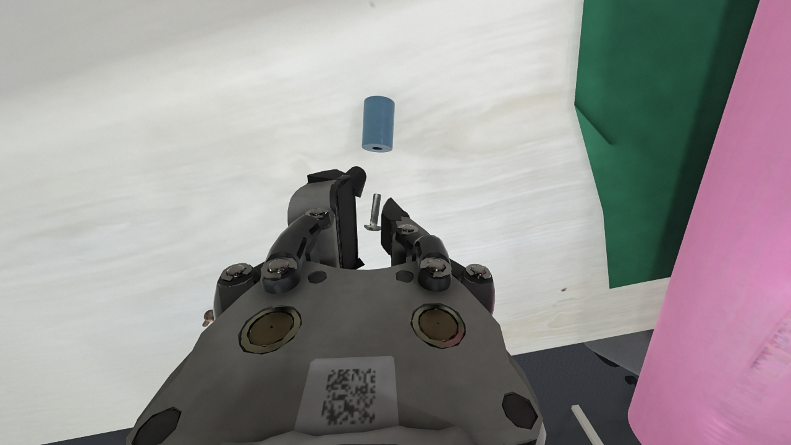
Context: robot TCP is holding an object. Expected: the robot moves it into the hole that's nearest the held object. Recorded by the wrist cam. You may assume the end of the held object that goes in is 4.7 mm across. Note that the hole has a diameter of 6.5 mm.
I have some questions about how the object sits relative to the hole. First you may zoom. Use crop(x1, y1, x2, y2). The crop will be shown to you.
crop(320, 100, 450, 230)
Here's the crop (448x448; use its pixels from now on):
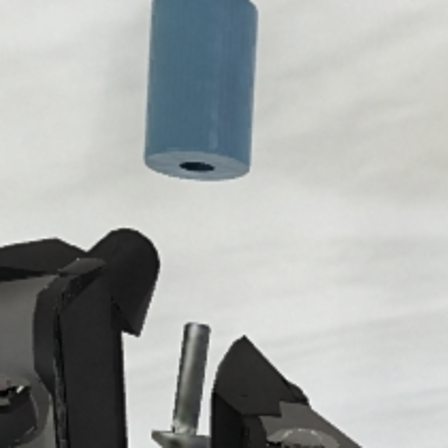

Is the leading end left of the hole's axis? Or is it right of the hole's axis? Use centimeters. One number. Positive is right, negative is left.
0.16

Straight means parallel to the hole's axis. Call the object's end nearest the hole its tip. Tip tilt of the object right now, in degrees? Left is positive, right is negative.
-4.3°

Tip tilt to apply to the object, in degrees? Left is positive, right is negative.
+4.3°

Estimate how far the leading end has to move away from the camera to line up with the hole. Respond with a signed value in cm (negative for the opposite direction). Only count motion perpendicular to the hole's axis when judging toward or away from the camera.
0.29

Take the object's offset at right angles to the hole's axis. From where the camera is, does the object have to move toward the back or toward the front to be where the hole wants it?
back

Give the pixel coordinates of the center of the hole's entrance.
x=197, y=166

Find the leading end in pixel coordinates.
x=197, y=324

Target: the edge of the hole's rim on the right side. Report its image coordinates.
x=215, y=168

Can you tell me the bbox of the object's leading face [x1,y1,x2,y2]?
[184, 322, 211, 326]

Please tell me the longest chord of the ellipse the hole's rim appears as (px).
36

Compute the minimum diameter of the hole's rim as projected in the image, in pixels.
10

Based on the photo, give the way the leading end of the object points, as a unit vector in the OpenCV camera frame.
[0.13, -0.99, -0.02]

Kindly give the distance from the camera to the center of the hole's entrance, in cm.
15.9 cm

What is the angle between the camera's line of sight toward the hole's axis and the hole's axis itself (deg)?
75.0

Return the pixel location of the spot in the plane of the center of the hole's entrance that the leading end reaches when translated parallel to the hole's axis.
x=206, y=163

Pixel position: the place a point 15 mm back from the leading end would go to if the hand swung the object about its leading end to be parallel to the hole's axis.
x=193, y=407

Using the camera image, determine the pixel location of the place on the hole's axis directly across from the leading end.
x=189, y=324
